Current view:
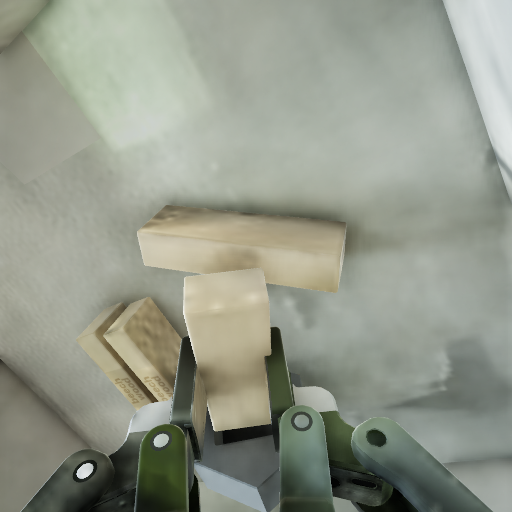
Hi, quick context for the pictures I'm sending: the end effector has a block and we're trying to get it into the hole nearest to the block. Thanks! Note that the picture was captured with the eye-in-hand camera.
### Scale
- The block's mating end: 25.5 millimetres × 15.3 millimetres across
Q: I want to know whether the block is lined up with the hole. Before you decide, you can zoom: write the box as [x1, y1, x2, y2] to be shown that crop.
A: [100, 190, 380, 470]
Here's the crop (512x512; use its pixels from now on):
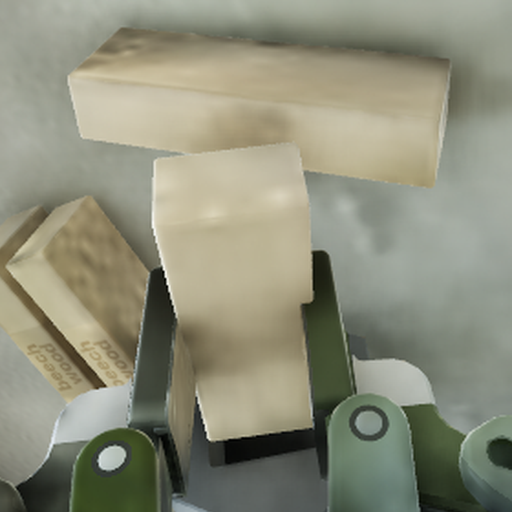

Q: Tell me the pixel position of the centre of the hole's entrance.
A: (271, 411)

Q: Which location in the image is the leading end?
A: (260, 403)

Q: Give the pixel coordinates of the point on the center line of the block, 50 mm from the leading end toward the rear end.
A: (235, 275)

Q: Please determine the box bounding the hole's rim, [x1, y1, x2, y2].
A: [204, 358, 344, 468]

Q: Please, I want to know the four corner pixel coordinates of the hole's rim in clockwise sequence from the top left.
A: (204, 383), (328, 358), (344, 441), (208, 468)

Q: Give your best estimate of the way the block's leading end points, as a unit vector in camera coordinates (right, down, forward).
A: [0.07, 0.74, 0.67]

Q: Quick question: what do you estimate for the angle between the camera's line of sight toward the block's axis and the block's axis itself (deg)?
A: 27 degrees

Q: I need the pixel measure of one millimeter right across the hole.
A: 4.4

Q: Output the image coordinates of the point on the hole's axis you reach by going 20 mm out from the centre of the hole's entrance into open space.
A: (256, 366)

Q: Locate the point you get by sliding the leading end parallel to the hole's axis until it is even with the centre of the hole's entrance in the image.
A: (262, 408)

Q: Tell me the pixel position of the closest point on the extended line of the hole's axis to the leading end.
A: (270, 406)

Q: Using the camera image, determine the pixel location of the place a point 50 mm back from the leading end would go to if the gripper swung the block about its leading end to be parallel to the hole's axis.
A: (214, 274)

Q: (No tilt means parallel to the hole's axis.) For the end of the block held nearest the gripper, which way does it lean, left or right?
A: right

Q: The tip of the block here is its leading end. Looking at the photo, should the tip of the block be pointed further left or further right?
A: It should be pointed further right.

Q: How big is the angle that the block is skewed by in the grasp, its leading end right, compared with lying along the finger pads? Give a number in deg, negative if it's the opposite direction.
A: 1

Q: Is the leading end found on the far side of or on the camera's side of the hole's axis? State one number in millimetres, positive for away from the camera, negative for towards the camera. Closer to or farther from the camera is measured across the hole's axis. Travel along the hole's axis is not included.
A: 2

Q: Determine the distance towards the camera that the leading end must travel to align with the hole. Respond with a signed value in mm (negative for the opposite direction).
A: 2

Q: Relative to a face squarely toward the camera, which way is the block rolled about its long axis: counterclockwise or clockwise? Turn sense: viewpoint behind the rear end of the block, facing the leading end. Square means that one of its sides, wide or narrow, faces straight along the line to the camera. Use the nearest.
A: clockwise

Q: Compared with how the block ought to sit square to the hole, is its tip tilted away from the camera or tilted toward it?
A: Away from the camera

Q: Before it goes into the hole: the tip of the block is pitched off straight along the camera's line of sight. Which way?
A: Away from the lens

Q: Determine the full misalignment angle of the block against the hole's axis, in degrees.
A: 4 degrees
